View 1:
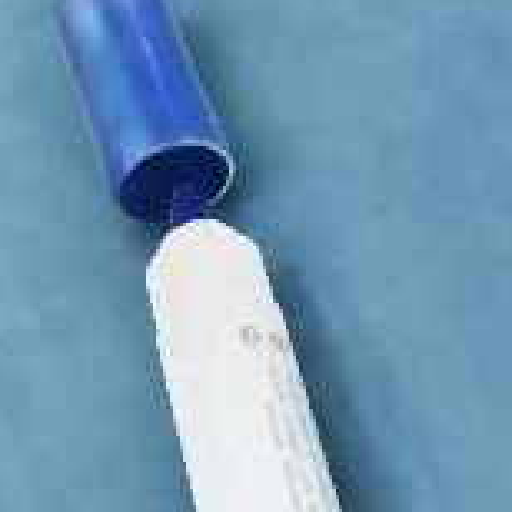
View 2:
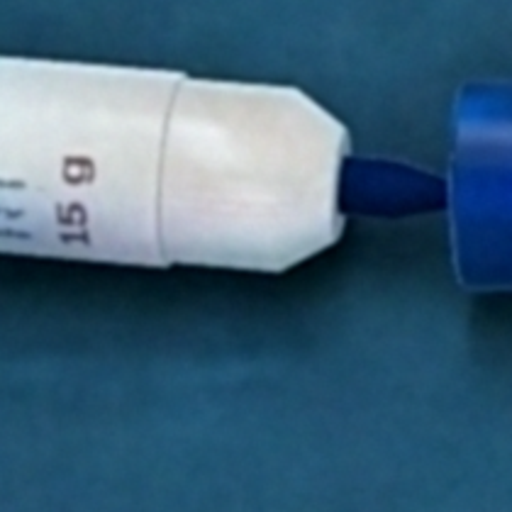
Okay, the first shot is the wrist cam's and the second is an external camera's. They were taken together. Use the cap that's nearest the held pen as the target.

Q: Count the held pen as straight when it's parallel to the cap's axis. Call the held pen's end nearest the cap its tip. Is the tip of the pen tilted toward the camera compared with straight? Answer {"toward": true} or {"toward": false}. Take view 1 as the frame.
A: {"toward": false}
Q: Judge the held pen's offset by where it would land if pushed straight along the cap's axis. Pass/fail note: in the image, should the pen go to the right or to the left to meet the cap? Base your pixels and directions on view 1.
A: To the left
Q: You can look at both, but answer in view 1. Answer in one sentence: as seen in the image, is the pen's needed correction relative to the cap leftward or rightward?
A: Its needed correction is leftward.
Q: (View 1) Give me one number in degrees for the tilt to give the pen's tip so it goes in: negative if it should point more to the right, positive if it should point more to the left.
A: +4°
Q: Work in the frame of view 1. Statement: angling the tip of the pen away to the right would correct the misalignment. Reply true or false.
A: false
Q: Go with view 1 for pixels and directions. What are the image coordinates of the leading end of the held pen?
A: (181, 188)
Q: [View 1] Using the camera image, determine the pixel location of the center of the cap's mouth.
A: (174, 185)
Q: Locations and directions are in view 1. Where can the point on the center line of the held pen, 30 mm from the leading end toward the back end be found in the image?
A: (239, 404)
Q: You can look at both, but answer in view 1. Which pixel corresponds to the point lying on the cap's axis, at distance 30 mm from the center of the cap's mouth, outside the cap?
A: (253, 400)
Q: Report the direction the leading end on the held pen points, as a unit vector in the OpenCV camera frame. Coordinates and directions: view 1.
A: [-0.21, -0.85, 0.49]
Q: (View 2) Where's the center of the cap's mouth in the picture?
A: (464, 185)
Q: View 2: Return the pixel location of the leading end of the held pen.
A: (451, 194)
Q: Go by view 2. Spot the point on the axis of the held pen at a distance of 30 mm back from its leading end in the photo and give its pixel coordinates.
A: (43, 158)
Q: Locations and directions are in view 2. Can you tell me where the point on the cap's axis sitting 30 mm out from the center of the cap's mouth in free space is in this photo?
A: (56, 187)
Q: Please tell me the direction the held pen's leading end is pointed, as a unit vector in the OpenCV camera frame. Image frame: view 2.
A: [0.98, 0.08, -0.15]
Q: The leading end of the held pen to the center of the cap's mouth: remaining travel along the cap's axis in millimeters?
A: 1 mm
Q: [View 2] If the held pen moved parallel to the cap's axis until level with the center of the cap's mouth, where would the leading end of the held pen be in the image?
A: (463, 194)
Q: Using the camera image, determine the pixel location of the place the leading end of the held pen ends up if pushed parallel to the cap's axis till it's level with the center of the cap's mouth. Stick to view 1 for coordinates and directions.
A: (179, 182)
